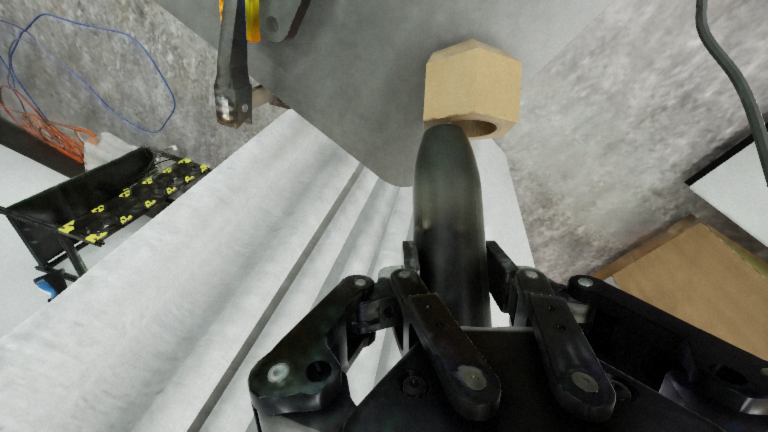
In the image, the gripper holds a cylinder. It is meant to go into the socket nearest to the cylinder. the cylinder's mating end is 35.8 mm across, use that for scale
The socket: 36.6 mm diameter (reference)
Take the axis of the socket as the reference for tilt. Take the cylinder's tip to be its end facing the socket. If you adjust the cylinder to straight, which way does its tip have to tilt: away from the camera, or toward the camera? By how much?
Toward the camera, 12 degrees
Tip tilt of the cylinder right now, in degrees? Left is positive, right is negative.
+6°
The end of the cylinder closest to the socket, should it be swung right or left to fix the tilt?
It should be swung right.
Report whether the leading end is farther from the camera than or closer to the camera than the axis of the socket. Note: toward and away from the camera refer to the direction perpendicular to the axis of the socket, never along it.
Closer
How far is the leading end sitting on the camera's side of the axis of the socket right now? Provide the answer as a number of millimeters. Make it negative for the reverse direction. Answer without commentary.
11
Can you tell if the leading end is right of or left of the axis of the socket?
Left
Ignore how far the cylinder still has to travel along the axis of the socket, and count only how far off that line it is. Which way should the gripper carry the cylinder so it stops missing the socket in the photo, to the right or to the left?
It should carry it to the right.
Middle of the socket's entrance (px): x=465, y=129
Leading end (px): x=443, y=132
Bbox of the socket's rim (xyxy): [436, 119, 496, 137]
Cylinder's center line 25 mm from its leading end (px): x=445, y=172
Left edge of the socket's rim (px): x=436, y=129
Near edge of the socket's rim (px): x=467, y=119
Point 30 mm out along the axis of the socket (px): x=463, y=177
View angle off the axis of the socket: 73°
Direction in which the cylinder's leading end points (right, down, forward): [0.00, -0.98, 0.21]
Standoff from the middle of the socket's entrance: 5 mm
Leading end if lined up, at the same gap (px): x=465, y=137
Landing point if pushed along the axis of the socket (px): x=443, y=124
